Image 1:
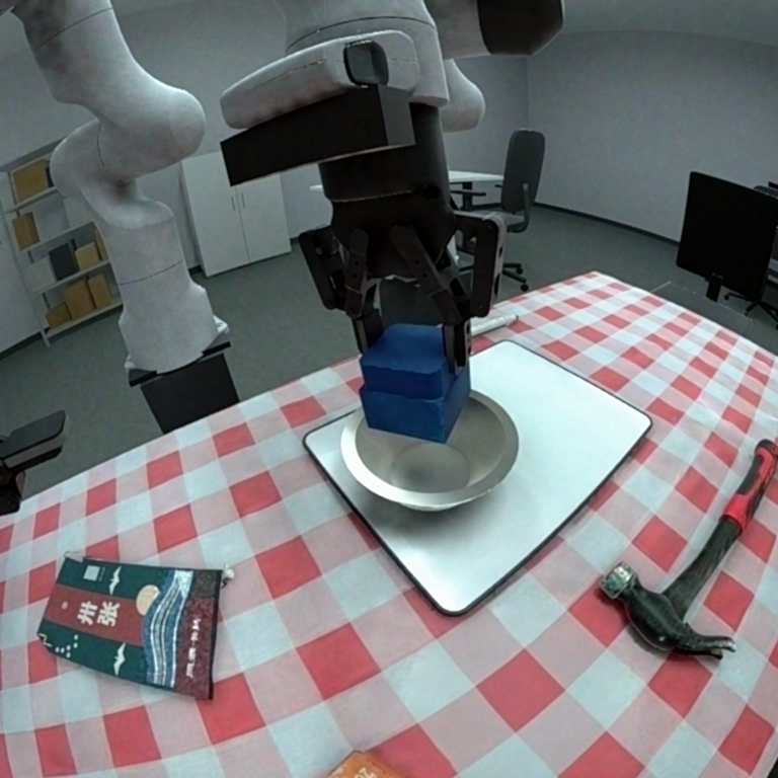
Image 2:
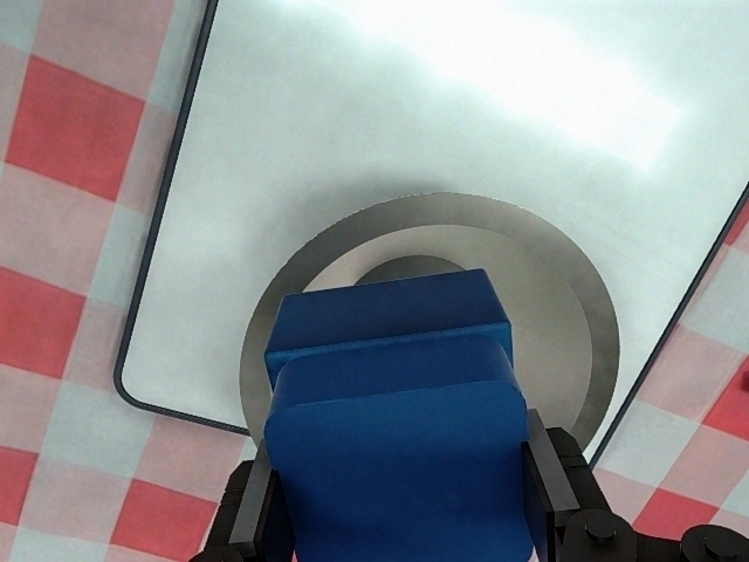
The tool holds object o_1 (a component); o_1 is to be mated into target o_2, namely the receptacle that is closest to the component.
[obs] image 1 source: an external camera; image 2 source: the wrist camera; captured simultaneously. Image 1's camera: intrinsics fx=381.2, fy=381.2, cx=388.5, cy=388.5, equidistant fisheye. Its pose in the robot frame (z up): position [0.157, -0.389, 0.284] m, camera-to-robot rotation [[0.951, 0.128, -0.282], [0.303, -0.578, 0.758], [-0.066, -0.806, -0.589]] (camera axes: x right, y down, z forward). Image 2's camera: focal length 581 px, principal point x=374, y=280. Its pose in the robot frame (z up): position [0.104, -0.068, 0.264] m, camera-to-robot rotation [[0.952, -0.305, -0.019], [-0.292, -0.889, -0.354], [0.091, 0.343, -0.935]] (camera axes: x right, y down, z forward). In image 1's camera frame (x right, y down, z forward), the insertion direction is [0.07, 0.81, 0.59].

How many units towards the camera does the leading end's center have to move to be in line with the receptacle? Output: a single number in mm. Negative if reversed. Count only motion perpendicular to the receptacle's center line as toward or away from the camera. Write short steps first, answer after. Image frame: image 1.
Image 1: leading end at x=421, y=409, receptacle at x=430, y=433
Image 2: leading end at x=395, y=367, receptacle at x=434, y=382
Let g be the gap along the axis, d the offset away from image 1's camera, and s the offset to the right in image 1
s ≈ -6.9 mm
In image 1 it looks 18.9 mm out along the axis: 0.73 g + 0.68 d + 0.01 s = 18.9
In image 2 it looks -9.0 mm out along the axis: 0.53 g - 0.83 d - 0.16 s = -9.0
Solving: g = 9.2 mm, d = 18.0 mm
So: 18.0

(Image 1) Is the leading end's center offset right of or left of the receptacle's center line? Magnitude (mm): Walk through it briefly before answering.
Leading end at x=421, y=409, receptacle at x=430, y=433
Gap along the axis ≈ 9.1 mm
Pushed straight in, it lands at x=421, y=418
Its miss has a component of 8.8 px left
Scale that way ≈ 1.28 px/mm
Offset = 8.8 / 1.28 = 6.9 mm
So: left, 6.9 mm
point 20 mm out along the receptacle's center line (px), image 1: x=430, y=413
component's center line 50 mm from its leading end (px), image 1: x=413, y=355
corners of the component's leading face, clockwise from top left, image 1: x=401, y=380, x=471, y=391, x=445, y=445, x=367, y=428
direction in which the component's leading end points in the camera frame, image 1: [0.17, 0.80, 0.58]
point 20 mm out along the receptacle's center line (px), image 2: x=445, y=414
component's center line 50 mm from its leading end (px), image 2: x=403, y=472
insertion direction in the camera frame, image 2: [-0.09, -0.34, 0.94]
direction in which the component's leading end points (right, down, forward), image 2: [-0.01, -0.40, 0.92]
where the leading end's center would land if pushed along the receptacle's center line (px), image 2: x=392, y=354

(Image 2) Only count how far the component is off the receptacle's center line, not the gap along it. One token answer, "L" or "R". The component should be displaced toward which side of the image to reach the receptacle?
R

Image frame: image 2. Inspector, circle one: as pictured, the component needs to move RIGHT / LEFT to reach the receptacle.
Right
